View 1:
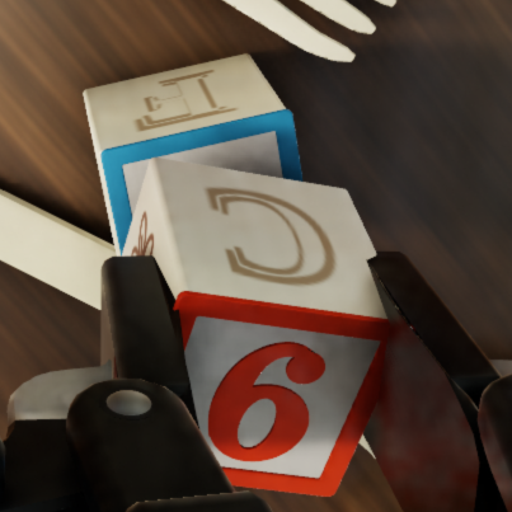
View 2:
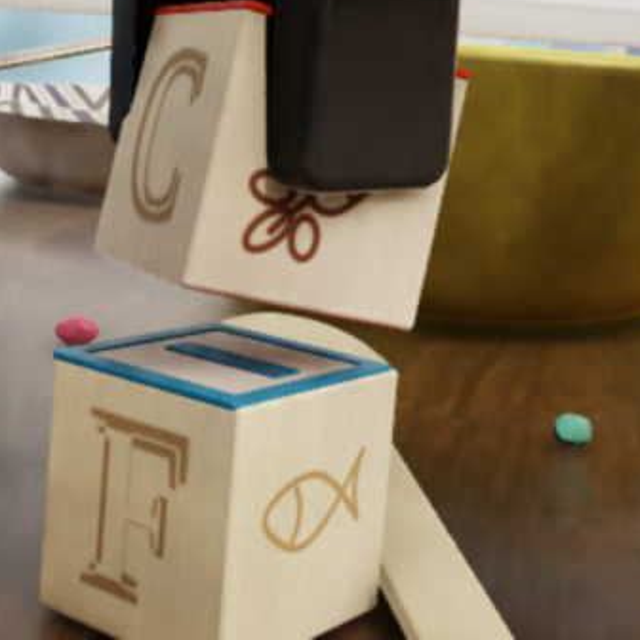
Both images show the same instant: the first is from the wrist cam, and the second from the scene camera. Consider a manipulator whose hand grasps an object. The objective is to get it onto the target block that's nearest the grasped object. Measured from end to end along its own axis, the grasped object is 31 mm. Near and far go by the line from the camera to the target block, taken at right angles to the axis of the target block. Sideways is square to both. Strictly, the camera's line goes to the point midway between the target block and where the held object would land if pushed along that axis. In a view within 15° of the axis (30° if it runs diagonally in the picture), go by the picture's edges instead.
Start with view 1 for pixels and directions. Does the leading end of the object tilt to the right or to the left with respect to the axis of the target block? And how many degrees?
5° right

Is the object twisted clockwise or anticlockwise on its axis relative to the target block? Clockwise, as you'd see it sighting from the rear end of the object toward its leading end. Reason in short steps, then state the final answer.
Across its leading end, its midline runs from (124, 240) to (315, 270)
Matched to the target block, that would run from (123, 274) to (320, 236)
So it's rolled about 24° clockwise
=> clockwise

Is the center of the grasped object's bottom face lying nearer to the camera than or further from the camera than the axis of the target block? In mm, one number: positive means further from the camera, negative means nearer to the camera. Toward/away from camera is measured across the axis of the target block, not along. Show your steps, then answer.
View 1: leading end at (221, 255), target block at (210, 218)
View 2: leading end at (247, 290), target block at (228, 356)
Let g be the gap along the axis, d the offset away from view 1's camera, and s the offset to the right in view 1
s ≈ -0.5 mm
In view 1 it looks 5.5 mm out along the axis: 0.41 g + 0.91 d = 5.5
In view 2 it looks 7.9 mm out along the axis: 0.97 g + 0.21 d + 0.13 s = 7.9
Solving: g = 7.6 mm, d = 2.6 mm
=> 2.6

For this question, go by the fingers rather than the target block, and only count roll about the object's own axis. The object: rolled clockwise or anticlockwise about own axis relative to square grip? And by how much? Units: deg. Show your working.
Across its leading end, its midline runs from (124, 240) to (315, 270)
Square in the fingers, that would run from (122, 256) to (320, 254)
So it's rolled about 11° clockwise
=> 11° clockwise

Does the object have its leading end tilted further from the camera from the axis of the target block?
no

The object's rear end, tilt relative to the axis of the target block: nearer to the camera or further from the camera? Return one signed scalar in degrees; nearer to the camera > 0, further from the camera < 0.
-11
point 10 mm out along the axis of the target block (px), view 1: (221, 245)
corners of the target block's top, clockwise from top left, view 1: (94, 152), (292, 108), (322, 281), (132, 322)
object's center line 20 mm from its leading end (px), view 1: (243, 347)
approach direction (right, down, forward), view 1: [-0.02, -0.31, 0.95]
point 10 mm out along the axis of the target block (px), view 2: (233, 272)
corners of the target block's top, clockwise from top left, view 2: (49, 349), (216, 317), (400, 363), (243, 406)
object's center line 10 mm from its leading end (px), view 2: (268, 207)
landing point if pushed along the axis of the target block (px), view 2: (243, 353)
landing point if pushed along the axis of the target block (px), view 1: (213, 234)

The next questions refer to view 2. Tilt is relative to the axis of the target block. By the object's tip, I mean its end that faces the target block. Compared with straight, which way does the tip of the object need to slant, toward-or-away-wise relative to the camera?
Away from the camera

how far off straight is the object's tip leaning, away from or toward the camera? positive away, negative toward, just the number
-7°
